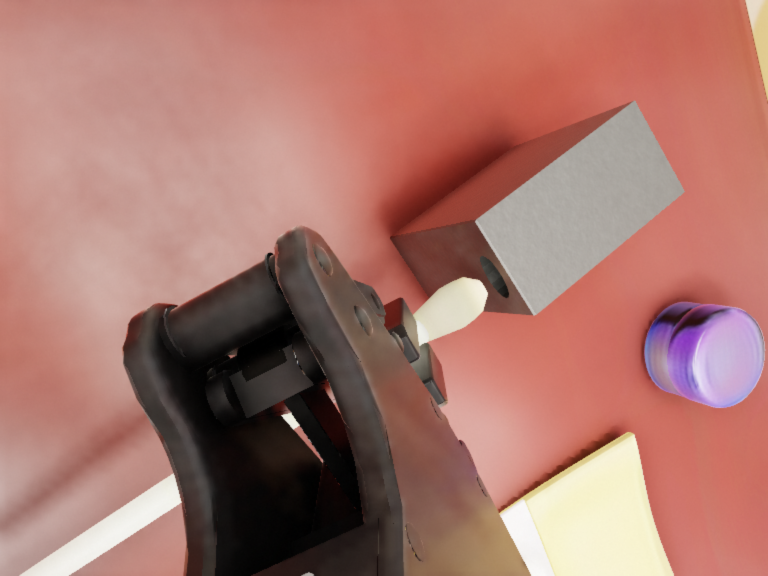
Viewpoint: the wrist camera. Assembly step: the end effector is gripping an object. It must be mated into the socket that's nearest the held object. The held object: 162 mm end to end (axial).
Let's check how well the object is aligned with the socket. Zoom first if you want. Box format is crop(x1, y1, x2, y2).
crop(390, 220, 530, 360)
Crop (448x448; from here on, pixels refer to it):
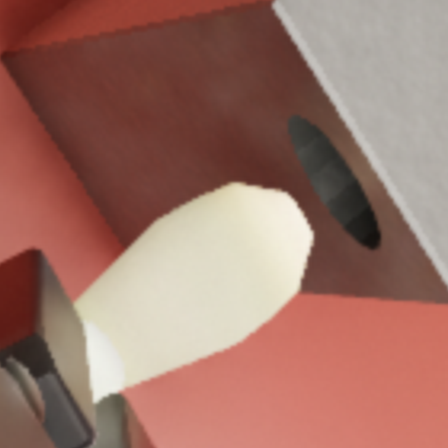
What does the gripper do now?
Tilt the object's back end 5° toward the bottom of the picture and 9° to the near side, pivoting on its leading end. Then slide it straight in.
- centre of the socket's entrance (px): [334, 183]
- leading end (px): [298, 215]
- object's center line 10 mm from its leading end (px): [185, 289]
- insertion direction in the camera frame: [0.77, -0.58, 0.26]
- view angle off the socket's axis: 67°
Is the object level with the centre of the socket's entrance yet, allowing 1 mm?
no
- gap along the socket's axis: 3.8 mm
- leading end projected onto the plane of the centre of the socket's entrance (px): [336, 186]
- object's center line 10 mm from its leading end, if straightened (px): [197, 295]
